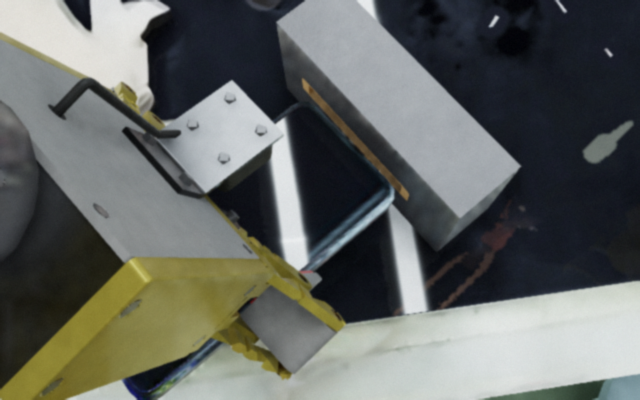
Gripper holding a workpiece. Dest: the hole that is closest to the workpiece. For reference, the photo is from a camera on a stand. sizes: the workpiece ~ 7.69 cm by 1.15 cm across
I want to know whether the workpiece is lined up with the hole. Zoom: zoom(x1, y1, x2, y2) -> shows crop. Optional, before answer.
zoom(240, 60, 470, 290)
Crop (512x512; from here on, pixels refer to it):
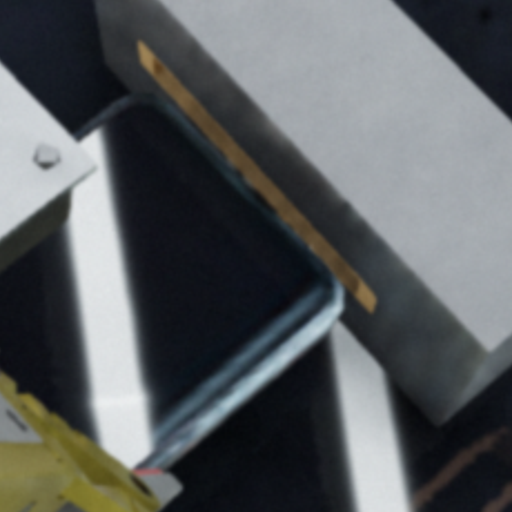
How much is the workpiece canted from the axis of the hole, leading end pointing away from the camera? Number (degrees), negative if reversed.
8
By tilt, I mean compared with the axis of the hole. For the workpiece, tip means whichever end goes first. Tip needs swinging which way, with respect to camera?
Toward the camera.
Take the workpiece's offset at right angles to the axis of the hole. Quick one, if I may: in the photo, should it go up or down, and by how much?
Up, 3 mm
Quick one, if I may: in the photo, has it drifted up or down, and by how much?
Down, 3 mm
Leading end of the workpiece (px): (247, 193)
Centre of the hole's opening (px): (253, 174)
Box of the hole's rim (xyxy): [152, 54, 360, 296]
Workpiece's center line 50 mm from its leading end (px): (94, 316)
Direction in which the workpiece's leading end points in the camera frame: [0.73, -0.61, 0.31]
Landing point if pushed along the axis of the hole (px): (261, 181)
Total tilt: 8°
